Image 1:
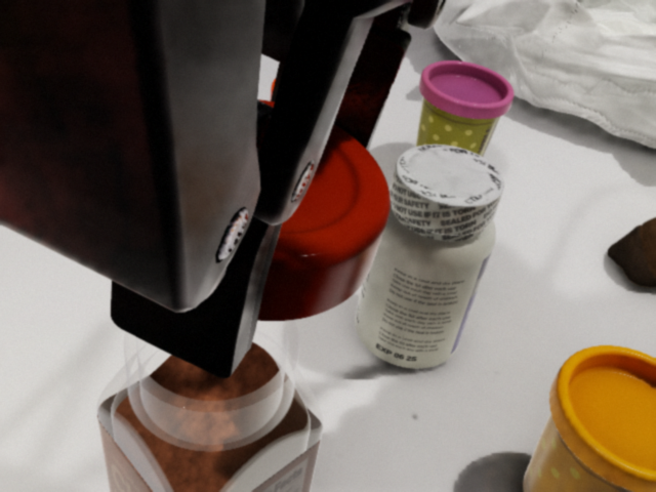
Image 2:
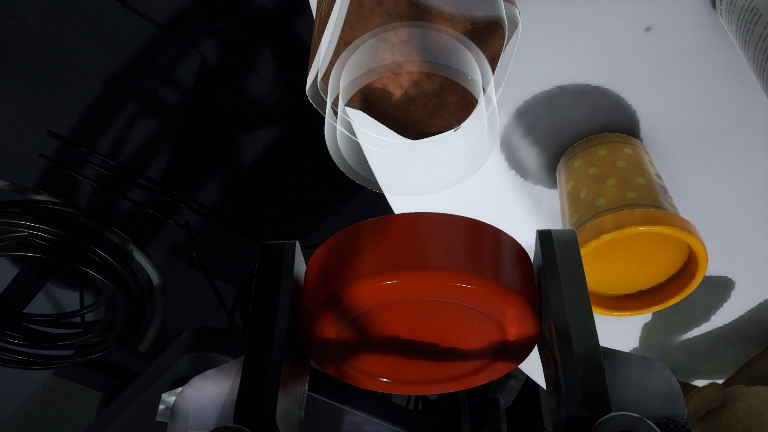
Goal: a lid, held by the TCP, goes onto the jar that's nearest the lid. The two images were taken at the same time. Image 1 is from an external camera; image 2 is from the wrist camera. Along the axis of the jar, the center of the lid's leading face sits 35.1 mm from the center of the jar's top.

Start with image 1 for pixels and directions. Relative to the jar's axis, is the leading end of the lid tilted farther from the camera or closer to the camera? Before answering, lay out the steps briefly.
If it were straight, the lid would be seen about 50° from end-on
It's seen about 47° from end-on
Its tail end leans 50 - 47 = 3° closer to the camera, so its leading end points farther from the camera
=> Farther
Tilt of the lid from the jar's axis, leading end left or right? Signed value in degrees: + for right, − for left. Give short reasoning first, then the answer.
Leading end at (256, 227)
10 mm back along its center line: (266, 185)
If it were straight, that would be at (260, 183)
The difference has a component of 5.8 px right
At about 5.78 px/mm, that's 5.8 / 5.78 = 1.0 mm
Its tail end leans asin(1.0 / 10) = 6° that way, so its leading end points left
=> -6
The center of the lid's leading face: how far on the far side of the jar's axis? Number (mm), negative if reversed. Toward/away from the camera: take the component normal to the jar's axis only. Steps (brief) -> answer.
Image 1: leading end at (256, 227), jar at (213, 337)
Image 2: leading end at (418, 281), jar at (411, 134)
Let g be the gap along the axis, d the offset away from image 1's camera, and s the offset to the right in image 1
s ≈ 7.3 mm
In image 1 it looks 20.1 mm out along the axis: 0.65 g + 0.76 d - 0.03 s = 20.1
In image 2 it looks 28.5 mm out along the axis: 0.63 g - 0.36 d + 0.69 s = 28.5
Solving: g = 35.3 mm, d = -3.4 mm
=> -3.4
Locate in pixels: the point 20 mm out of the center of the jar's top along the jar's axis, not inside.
(215, 272)
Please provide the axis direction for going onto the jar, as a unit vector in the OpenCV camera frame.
[-0.13, 0.74, 0.66]
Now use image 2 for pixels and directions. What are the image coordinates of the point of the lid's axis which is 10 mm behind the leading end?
(420, 326)
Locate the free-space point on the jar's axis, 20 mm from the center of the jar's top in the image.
(413, 198)
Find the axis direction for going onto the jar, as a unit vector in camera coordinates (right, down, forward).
[0.01, -0.71, 0.70]
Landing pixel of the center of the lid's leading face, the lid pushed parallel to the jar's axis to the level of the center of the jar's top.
(414, 162)
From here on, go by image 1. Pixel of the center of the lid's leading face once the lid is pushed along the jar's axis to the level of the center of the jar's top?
(247, 350)
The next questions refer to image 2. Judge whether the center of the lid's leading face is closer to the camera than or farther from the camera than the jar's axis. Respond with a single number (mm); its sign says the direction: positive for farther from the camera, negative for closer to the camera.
8.0
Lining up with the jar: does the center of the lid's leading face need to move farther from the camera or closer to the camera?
Closer
